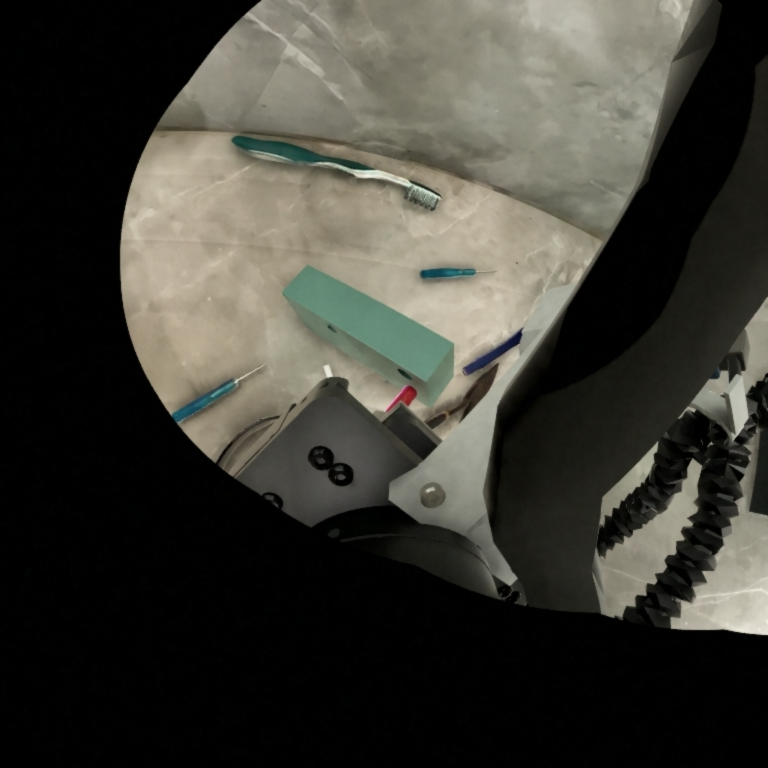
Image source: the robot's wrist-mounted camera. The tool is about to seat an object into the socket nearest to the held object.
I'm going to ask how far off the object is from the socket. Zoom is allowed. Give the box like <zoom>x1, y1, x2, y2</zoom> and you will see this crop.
<zoom>380, 310, 480, 410</zoom>
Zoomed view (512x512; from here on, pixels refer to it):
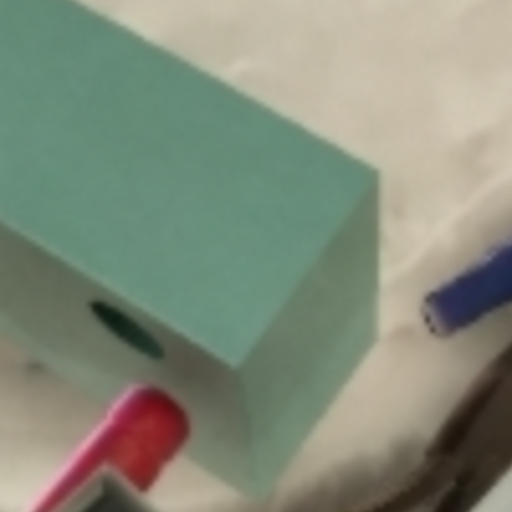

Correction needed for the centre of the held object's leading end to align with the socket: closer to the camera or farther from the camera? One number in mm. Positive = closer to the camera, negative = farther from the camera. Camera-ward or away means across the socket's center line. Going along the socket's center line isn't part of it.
2.1

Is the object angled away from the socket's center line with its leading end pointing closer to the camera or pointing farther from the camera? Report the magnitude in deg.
closer, 4 degrees

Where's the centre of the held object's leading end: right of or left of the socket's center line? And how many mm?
right, 7.9 mm

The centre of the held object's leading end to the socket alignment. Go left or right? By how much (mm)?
left, 7.9 mm
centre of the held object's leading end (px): (171, 397)
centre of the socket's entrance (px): (127, 330)
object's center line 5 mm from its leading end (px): (141, 434)
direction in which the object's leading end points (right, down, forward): [0.63, -0.76, 0.12]
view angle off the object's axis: 80 degrees
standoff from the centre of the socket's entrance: 2.4 mm
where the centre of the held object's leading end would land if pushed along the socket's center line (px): (185, 380)
